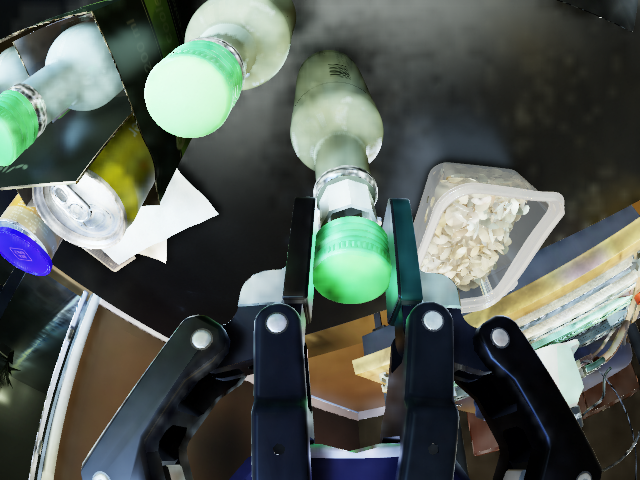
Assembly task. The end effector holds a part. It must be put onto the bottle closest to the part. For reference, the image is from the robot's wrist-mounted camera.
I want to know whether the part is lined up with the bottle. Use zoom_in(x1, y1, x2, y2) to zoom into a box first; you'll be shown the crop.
zoom_in(270, 180, 410, 320)
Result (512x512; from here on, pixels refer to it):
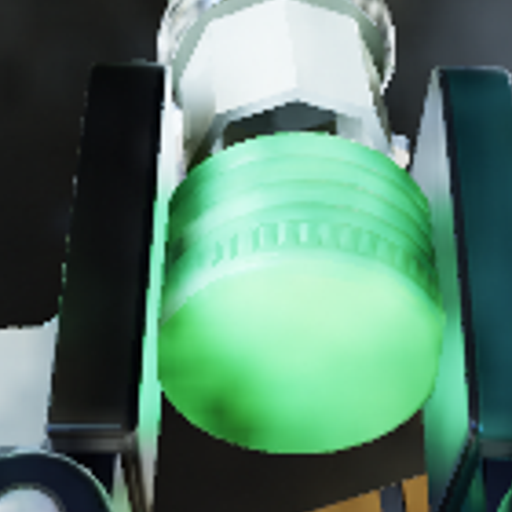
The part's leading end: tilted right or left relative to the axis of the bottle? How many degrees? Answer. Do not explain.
3 degrees right
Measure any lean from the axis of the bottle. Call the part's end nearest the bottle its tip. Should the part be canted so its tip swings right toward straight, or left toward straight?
Left
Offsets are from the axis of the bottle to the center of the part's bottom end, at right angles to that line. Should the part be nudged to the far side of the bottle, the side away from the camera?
No
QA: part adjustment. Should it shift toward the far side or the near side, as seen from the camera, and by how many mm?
Near side, 1.8 mm
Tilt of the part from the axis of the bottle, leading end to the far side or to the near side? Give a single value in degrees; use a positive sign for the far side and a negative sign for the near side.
7
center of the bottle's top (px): [291, 169]
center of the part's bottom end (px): [296, 233]
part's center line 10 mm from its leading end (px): [299, 308]
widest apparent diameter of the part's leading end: 271 px
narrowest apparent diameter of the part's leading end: 204 px
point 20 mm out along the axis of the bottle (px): [311, 334]
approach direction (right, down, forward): [-0.03, -0.73, 0.68]
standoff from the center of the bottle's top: 6.6 mm
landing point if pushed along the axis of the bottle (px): [290, 183]
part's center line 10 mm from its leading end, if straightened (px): [306, 316]
